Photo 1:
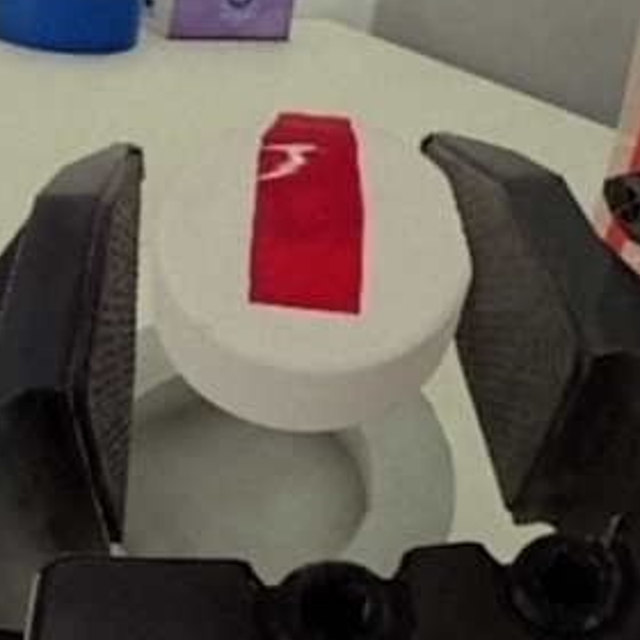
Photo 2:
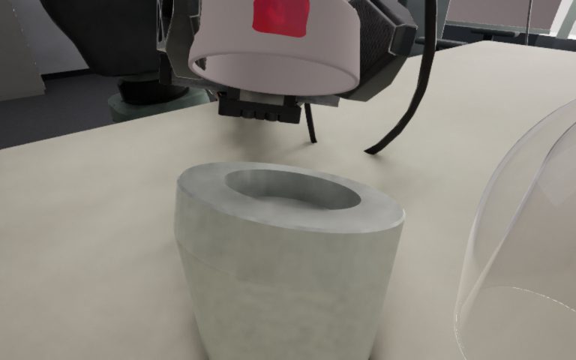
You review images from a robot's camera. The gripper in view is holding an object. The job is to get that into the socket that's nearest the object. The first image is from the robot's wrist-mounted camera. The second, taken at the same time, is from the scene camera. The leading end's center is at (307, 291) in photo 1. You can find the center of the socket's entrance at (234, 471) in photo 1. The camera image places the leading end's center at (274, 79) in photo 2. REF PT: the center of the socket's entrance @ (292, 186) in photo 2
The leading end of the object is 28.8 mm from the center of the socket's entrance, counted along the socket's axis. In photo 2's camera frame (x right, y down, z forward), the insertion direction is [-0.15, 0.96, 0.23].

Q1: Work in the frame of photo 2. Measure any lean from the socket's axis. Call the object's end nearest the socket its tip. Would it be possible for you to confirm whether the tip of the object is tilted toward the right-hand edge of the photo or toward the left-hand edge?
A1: It is tilted toward the right-hand edge.

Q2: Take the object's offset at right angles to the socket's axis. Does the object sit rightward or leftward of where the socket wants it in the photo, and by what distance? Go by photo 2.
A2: Leftward, 9.0 mm

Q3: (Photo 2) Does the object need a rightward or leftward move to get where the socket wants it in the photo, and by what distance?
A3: Rightward, 9.0 mm

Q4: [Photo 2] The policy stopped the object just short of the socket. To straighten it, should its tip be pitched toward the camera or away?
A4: Its tip should be pitched away from the camera.

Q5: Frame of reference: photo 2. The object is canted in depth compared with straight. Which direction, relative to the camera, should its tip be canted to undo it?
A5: Away from the camera

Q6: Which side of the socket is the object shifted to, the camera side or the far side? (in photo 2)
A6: The camera side, 12.4 mm.

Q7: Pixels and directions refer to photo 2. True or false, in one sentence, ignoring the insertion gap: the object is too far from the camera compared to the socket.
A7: False, it is not too far from the camera.

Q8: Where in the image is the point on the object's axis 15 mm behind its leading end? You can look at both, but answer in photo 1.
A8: (317, 221)

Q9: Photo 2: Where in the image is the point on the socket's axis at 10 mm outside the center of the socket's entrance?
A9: (297, 153)

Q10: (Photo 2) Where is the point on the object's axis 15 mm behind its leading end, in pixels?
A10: (280, 15)

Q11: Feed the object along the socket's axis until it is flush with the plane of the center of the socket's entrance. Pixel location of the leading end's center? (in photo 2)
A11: (259, 192)

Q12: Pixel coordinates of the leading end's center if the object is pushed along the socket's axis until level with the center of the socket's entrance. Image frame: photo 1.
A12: (301, 409)
